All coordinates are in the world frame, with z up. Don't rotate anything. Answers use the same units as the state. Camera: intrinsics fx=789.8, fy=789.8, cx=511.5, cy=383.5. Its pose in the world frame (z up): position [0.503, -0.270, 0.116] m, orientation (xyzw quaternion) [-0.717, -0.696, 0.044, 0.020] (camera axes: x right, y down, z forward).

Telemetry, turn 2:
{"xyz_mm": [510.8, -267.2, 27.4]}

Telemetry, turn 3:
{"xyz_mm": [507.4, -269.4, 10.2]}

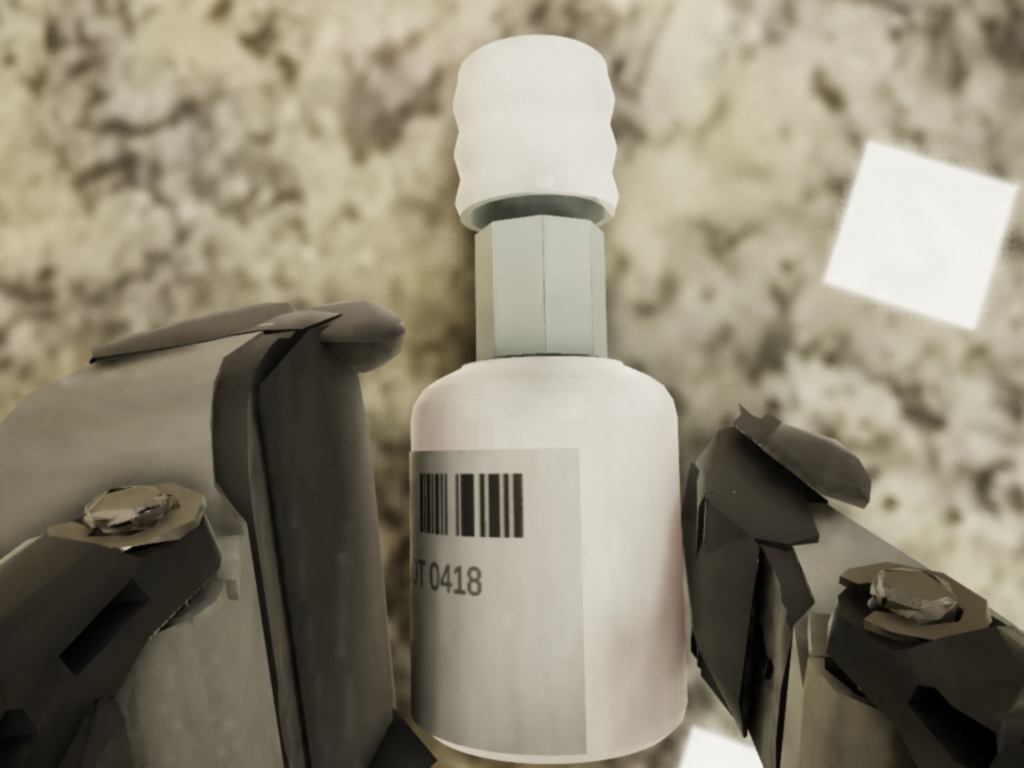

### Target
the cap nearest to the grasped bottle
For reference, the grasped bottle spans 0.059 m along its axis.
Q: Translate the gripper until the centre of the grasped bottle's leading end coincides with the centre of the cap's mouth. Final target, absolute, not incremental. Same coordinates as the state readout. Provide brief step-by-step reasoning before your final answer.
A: Now at [507.4, -269.4, 10.2]
Move by [-2.8, -0.2, -1.8]
x: 507.4 - 2.8 = 504.6
y: -269.4 - 0.2 = -269.6
z: 10.2 - 1.8 = 8.4
So: [504.6, -269.6, 8.4]

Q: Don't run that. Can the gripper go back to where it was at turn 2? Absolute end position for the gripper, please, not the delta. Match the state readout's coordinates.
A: [510.8, -267.2, 27.4]

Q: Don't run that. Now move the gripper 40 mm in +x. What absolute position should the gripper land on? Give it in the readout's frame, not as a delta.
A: [547.4, -269.4, 10.2]
